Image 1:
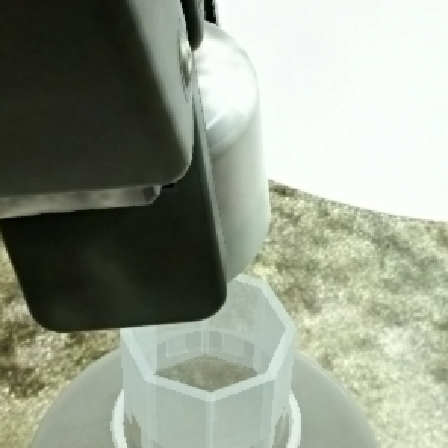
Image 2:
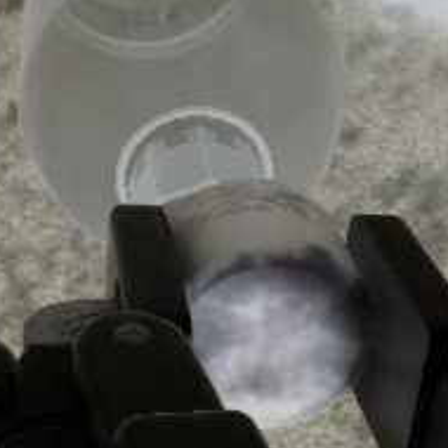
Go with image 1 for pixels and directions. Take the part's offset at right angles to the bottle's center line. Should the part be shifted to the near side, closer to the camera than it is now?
Yes

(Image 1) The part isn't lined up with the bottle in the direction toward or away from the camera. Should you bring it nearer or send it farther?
Nearer

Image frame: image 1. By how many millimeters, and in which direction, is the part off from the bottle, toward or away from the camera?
3.1 mm away from the camera

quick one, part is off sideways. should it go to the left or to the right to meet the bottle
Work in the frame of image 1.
to the right

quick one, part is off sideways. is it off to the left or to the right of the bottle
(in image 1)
to the left

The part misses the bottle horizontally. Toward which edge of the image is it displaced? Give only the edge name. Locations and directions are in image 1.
left

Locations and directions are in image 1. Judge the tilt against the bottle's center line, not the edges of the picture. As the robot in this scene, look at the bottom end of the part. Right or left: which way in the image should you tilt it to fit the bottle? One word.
left
